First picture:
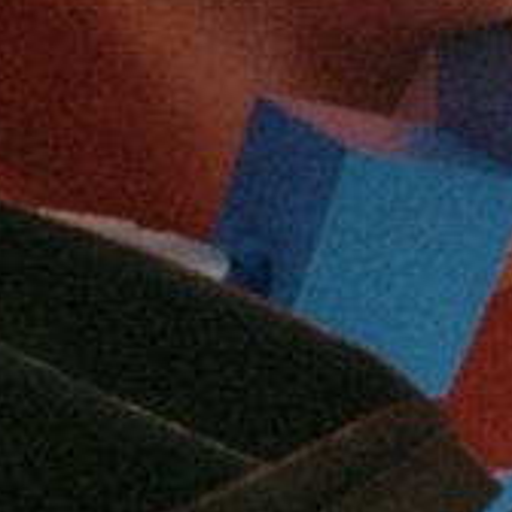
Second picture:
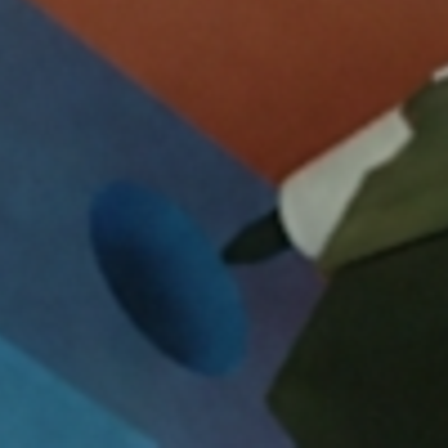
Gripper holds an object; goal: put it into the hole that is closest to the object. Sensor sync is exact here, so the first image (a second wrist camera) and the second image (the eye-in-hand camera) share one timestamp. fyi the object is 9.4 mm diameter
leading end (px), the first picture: [240, 265]
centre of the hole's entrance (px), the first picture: [250, 277]
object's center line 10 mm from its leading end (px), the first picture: [195, 261]
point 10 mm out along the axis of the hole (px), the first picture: [197, 275]
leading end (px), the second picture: [225, 257]
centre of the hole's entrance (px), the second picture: [169, 277]
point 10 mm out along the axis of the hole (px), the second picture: [317, 157]
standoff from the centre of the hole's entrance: 2.2 mm
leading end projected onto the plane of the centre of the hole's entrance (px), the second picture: [192, 284]
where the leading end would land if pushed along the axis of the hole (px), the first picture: [251, 266]
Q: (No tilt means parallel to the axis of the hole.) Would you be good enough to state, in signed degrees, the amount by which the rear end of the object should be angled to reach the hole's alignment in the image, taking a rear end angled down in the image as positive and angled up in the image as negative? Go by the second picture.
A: -12°
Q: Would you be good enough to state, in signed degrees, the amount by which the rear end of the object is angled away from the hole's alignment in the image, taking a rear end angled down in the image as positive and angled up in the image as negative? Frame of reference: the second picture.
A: +12°
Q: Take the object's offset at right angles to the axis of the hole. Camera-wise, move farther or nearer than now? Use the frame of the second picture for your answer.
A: Nearer
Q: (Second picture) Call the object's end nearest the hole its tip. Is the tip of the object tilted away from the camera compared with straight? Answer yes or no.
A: yes
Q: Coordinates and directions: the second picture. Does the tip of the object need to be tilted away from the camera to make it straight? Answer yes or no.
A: no
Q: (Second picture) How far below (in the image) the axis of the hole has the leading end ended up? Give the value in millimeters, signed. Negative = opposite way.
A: +1.1
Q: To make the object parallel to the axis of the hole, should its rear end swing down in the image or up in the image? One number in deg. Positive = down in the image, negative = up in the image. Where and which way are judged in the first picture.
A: +2
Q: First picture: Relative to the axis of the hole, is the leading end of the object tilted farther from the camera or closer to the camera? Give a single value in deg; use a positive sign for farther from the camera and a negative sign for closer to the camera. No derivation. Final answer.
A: +13
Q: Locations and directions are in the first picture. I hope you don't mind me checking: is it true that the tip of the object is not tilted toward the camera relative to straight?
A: Yes
